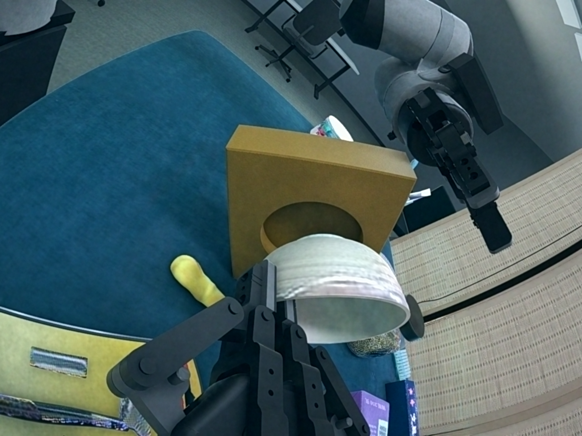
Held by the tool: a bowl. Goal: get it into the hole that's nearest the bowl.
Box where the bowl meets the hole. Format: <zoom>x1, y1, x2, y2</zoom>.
<zoom>210, 140, 470, 400</zoom>
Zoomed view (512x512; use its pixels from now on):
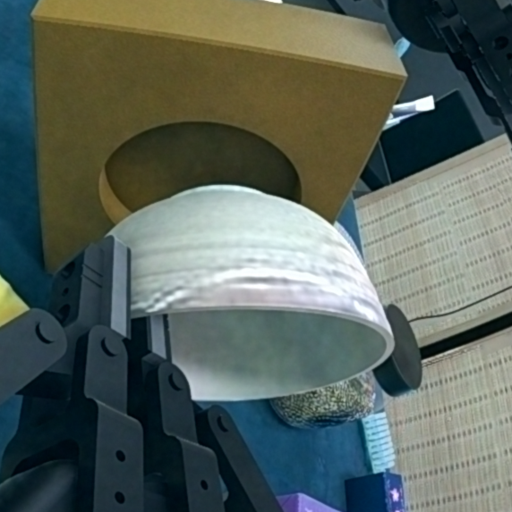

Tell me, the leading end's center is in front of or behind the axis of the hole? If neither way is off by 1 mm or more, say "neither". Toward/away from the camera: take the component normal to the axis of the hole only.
in front

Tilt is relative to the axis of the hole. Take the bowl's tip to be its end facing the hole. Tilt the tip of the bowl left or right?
Right

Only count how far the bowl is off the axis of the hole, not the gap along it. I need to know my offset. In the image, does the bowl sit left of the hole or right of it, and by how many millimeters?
Right of it, 8.2 mm

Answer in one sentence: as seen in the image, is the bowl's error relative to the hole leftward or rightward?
Its error is rightward.

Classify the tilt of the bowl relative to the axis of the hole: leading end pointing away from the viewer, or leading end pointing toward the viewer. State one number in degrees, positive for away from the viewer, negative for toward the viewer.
-9

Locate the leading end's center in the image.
(219, 220)

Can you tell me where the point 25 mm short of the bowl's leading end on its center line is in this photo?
(220, 277)

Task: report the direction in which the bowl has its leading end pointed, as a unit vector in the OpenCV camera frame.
[0.04, -0.79, 0.61]

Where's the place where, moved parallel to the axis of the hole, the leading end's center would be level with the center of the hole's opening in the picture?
(219, 197)
